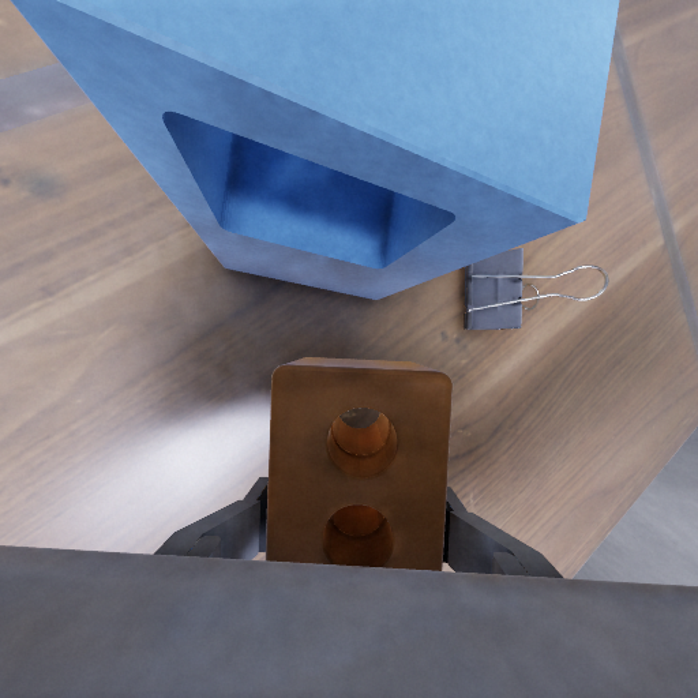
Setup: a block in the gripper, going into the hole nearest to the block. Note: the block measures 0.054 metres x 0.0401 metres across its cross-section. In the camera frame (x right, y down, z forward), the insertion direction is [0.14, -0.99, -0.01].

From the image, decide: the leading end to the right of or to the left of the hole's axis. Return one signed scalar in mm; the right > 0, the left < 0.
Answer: +19

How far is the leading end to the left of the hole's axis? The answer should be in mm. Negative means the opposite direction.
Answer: -19

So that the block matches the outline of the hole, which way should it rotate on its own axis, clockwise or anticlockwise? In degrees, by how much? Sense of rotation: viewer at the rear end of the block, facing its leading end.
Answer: 17° clockwise

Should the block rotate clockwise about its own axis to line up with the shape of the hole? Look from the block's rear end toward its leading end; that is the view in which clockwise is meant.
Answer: Yes

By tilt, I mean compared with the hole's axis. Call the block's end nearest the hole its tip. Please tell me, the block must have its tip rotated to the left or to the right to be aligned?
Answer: To the right.

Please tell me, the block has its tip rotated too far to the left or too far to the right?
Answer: Too far to the left.

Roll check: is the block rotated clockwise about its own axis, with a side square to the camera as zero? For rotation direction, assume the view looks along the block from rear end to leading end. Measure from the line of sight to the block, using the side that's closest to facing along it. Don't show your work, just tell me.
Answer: Yes

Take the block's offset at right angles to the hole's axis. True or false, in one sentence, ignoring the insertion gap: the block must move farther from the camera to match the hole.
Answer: False, it must not move farther from the camera.

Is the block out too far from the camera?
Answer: Yes

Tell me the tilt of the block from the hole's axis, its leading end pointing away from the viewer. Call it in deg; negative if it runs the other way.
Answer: -1
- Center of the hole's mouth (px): [318, 224]
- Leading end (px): [360, 362]
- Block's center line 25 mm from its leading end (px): [357, 429]
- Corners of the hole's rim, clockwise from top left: [153, 104], [462, 216], [381, 270], [222, 230]
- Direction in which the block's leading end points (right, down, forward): [0.04, -1.00, -0.03]
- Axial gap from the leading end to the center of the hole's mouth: 37 mm
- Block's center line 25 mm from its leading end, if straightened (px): [350, 429]
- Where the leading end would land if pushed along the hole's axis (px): [374, 262]
